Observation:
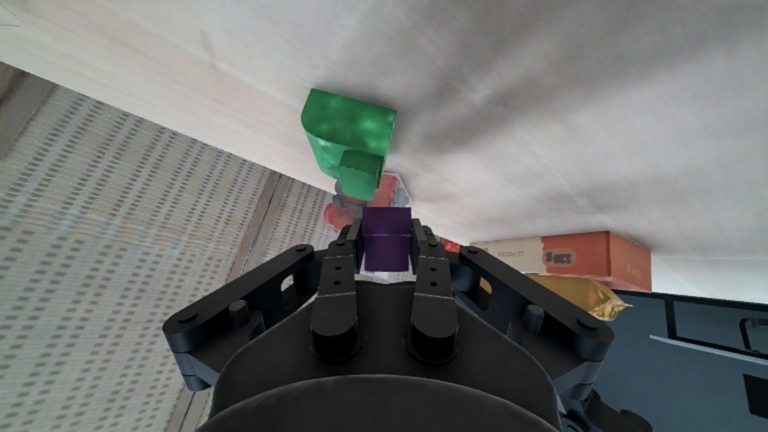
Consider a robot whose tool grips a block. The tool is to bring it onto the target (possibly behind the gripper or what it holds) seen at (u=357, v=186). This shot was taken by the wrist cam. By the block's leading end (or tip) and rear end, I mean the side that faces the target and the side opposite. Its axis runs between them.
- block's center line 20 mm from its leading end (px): (386, 242)
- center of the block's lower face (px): (386, 215)
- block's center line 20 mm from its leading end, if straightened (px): (380, 241)

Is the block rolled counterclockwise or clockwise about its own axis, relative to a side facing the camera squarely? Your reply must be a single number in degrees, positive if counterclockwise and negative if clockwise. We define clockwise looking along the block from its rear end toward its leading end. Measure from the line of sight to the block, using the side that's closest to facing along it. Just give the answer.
0

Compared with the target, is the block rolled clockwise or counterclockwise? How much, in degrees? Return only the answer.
counterclockwise, 5°
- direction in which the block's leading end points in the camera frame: [0.01, -0.99, 0.17]

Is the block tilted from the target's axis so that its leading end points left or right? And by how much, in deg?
left, 14°
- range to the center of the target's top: 18.0 cm
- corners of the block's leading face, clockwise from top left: (362, 206), (411, 207), (403, 221), (369, 221)
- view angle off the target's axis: 69°

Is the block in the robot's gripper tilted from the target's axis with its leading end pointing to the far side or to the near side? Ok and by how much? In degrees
near side, 5°

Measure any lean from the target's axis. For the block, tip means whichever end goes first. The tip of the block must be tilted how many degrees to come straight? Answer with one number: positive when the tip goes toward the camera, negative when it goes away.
-5°
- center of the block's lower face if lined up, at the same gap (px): (350, 207)
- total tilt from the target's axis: 14°
